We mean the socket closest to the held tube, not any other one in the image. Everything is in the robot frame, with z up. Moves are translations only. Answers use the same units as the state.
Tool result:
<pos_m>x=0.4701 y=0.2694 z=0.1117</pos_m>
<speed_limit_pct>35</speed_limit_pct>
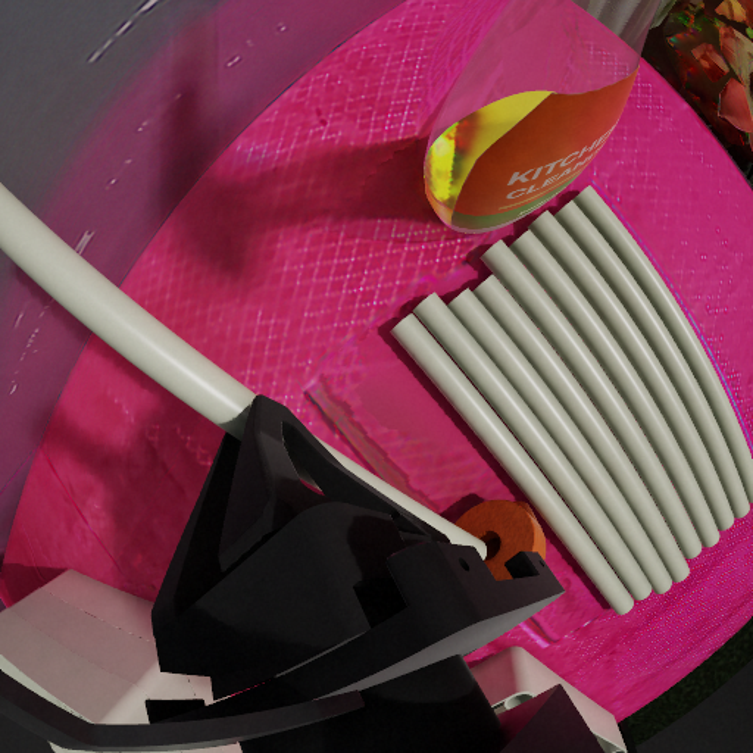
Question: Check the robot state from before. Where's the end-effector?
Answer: x=0.4701 y=0.2694 z=0.1117
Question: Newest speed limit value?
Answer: 35%
